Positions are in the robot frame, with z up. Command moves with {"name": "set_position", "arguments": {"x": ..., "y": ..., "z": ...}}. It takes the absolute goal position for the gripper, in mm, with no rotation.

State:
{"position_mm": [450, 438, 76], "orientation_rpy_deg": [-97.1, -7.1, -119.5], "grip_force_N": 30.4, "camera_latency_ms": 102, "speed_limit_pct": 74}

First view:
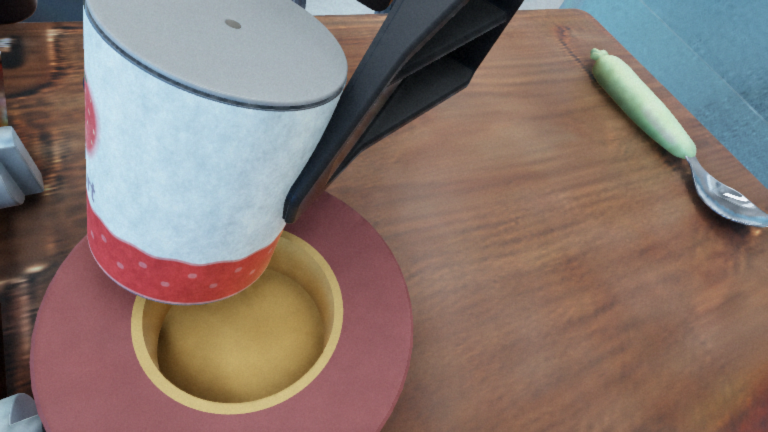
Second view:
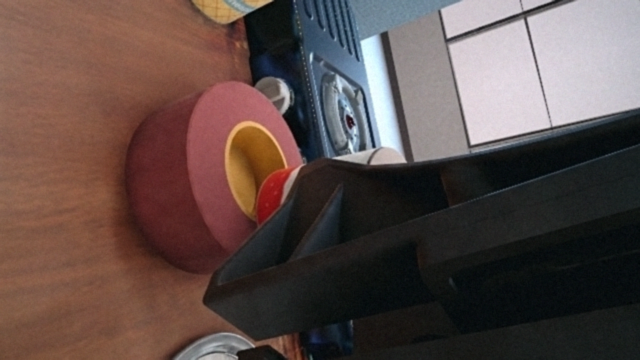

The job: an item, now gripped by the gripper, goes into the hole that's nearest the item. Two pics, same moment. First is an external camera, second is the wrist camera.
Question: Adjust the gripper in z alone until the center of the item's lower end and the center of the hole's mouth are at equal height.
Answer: {"name": "set_position", "arguments": {"x": 450, "y": 438, "z": 70}}
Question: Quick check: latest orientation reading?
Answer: [-97.1, -7.1, -119.5]
